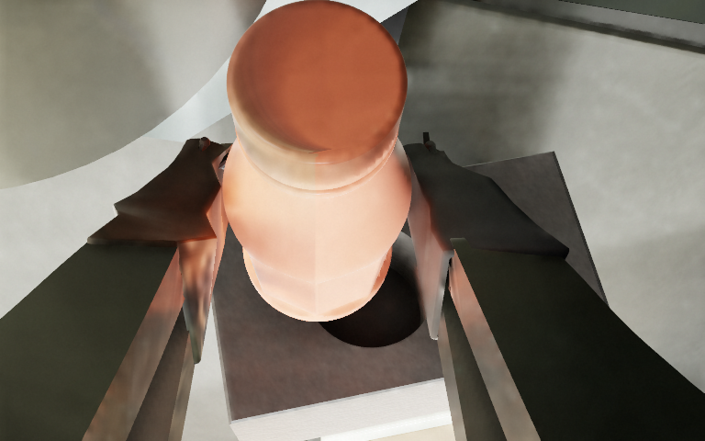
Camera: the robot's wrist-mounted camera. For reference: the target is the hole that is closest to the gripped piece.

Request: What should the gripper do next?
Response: Swing the gripped piece's rear end 7.2 degrees further from the camera, pivoting on its leading end. Shift the gripped piece 11.9 mm to the right and 2.5 mm further from the camera. Then slide it straight in.
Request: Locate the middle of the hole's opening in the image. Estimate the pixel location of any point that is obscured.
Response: [370, 283]
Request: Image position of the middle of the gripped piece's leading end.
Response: [317, 250]
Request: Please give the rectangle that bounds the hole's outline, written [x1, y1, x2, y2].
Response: [304, 223, 434, 347]
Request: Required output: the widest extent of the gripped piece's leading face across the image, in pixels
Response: 144
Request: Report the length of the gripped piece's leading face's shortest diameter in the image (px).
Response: 140
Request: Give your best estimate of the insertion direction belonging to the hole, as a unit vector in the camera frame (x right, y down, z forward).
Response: [-0.05, 0.40, 0.92]
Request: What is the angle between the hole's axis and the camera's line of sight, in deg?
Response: 19.3
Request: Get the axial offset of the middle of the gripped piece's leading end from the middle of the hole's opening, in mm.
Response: 22.9
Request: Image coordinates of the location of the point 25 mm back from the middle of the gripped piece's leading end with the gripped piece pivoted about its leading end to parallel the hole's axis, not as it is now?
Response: [319, 197]
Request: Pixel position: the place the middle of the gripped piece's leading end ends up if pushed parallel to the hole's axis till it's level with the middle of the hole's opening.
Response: [316, 287]
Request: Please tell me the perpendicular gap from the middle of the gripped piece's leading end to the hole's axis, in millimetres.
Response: 12.2
